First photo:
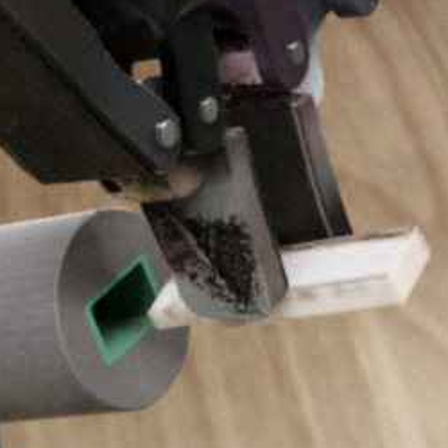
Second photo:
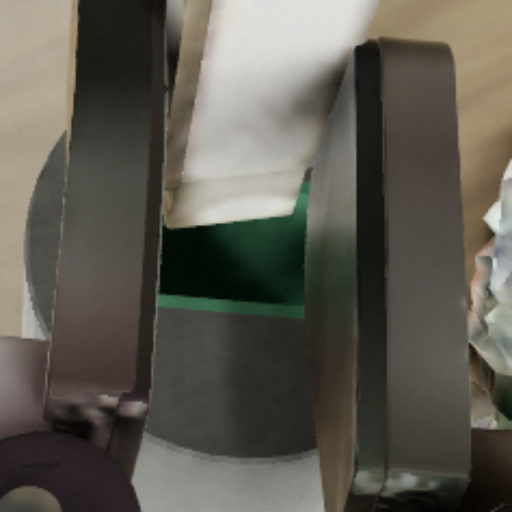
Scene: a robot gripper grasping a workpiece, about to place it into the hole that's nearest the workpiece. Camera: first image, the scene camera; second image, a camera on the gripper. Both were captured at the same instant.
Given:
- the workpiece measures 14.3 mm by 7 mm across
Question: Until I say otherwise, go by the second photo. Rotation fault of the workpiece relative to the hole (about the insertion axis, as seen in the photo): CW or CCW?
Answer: CCW
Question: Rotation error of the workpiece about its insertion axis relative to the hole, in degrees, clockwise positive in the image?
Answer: -15
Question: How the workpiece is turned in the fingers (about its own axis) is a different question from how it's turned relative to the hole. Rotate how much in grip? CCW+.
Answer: -12°
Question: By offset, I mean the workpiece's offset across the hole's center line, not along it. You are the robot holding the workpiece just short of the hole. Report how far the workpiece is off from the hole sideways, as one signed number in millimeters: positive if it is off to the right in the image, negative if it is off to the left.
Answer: -2.9 mm
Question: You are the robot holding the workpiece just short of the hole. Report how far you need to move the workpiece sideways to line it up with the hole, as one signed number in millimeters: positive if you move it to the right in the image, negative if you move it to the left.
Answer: +2.9 mm
